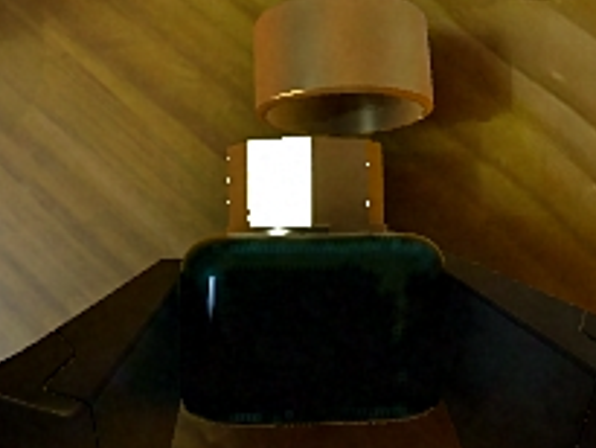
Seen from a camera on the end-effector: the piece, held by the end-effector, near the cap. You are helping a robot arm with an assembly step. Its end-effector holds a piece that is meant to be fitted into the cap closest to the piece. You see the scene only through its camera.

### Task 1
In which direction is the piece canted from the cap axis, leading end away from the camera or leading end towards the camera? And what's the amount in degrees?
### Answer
towards, 5.2°
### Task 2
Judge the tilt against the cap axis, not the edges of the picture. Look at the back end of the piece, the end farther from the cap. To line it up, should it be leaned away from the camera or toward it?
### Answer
Toward it
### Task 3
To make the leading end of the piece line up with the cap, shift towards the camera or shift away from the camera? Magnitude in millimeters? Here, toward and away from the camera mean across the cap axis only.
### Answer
away, 2.4 mm
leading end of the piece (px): (305,143)
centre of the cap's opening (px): (344,115)
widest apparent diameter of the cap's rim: 158 px
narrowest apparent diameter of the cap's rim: 40 px
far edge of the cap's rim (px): (343,133)
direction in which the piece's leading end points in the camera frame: [0.00, -0.99, 0.10]
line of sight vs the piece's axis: 82.9°
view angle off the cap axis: 75.4°
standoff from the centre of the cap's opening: 5.2 mm
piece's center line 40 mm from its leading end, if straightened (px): (307,388)
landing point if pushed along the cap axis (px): (304,113)
